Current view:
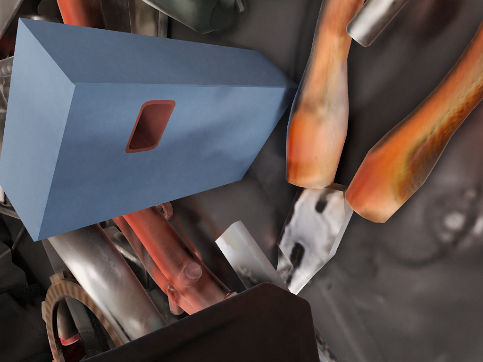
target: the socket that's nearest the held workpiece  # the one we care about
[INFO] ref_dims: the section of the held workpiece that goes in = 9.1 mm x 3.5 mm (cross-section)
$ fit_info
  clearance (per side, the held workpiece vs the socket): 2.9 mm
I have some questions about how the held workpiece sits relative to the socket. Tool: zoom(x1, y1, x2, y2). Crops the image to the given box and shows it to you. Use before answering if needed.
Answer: zoom(70, 62, 370, 362)
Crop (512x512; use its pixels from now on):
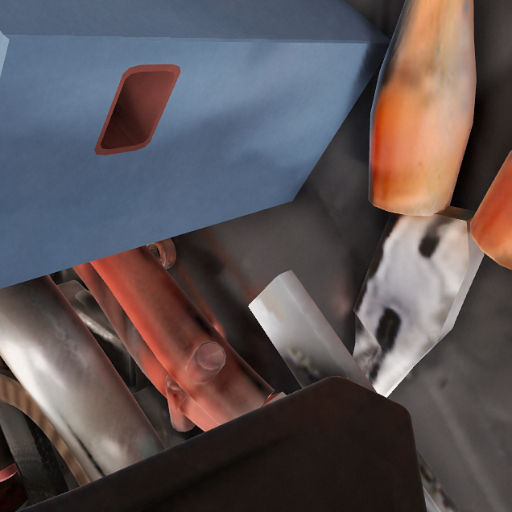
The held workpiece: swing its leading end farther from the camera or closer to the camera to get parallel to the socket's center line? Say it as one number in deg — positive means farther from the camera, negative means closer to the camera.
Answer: +4
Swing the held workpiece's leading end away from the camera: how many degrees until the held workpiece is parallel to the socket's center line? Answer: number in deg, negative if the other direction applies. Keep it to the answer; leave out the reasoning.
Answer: +4
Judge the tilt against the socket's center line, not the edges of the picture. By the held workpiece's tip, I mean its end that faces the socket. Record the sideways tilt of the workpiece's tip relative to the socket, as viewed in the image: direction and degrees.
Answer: Right, 6°
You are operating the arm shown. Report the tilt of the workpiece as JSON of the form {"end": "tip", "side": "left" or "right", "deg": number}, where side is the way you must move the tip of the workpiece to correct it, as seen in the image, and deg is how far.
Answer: {"end": "tip", "side": "left", "deg": 6}
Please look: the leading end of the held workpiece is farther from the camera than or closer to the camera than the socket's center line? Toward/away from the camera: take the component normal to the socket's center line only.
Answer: Farther
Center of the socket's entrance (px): (137, 110)
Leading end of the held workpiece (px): (269, 288)
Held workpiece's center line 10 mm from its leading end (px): (308, 345)
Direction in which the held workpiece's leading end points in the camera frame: [-0.57, -0.77, 0.29]
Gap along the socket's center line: 33 mm
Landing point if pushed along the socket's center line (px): (144, 142)
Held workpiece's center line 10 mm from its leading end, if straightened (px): (313, 339)
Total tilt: 8°
